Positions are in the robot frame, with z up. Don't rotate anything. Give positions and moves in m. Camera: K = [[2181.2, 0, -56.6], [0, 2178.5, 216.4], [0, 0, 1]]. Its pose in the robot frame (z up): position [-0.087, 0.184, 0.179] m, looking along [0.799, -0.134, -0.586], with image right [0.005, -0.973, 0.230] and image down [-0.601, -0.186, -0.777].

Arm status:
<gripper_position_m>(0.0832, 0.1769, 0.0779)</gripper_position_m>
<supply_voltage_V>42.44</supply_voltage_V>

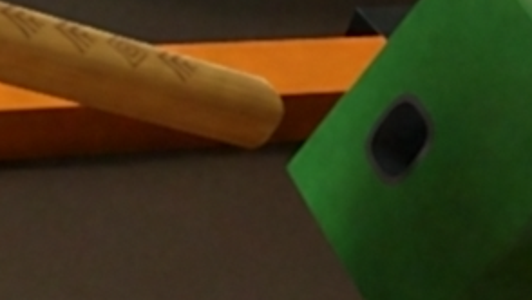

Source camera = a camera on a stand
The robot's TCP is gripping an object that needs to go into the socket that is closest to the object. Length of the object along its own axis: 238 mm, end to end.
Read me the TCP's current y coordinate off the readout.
0.1769 m

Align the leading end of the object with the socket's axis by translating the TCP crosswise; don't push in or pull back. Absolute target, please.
(0.0835, 0.1761, 0.0806)

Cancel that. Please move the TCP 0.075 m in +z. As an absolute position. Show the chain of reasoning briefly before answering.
Now at (0.0832, 0.1769, 0.0779)
Move by (0.0000, 0.0000, 0.0750)
x: 0.0832 + 0.0000 = 0.0832
y: 0.1769 + 0.0000 = 0.1769
z: 0.0779 + 0.0750 = 0.1529
Final answer: (0.0832, 0.1769, 0.1529)
